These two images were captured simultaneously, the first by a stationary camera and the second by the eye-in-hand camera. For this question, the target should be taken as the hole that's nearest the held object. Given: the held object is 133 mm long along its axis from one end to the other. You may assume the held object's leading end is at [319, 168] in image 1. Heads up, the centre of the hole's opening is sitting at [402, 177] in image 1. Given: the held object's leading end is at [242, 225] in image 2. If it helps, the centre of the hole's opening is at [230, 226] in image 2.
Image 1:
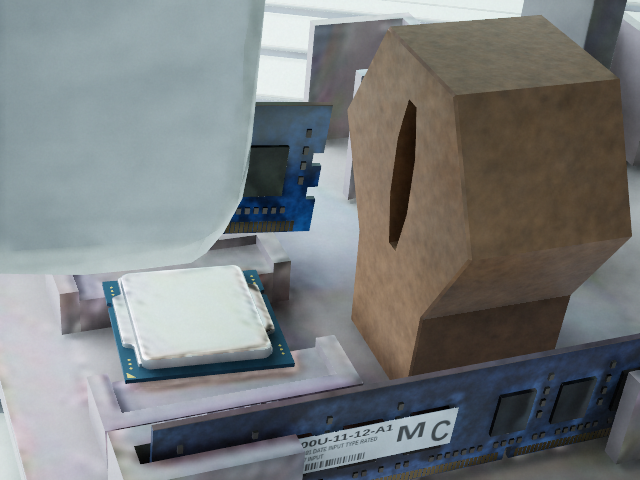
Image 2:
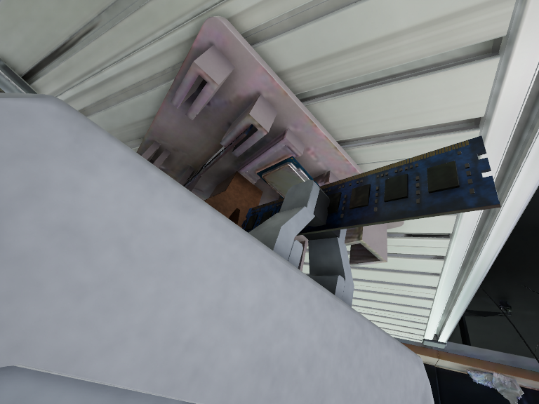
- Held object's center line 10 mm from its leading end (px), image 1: [273, 169]
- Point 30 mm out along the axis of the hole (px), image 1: [270, 194]
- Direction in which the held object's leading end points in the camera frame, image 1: [0.94, -0.03, 0.34]
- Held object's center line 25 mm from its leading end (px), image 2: [264, 220]
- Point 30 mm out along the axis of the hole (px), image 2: [253, 216]
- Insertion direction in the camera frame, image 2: [-0.65, 0.30, 0.70]
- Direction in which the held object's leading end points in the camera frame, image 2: [-0.66, 0.21, 0.72]
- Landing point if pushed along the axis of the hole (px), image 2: [228, 231]
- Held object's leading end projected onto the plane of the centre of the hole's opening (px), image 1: [404, 158]
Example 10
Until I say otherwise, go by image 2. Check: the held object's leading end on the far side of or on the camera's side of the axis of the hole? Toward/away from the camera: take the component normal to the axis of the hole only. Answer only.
Camera's side
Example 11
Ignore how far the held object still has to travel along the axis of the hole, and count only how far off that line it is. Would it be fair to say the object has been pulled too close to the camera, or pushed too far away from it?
pulled
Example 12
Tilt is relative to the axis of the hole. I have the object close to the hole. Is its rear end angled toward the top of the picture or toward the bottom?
Bottom
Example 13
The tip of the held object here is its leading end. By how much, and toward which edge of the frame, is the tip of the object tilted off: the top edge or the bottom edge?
5° toward the top edge
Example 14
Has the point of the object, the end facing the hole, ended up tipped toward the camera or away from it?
Away from it
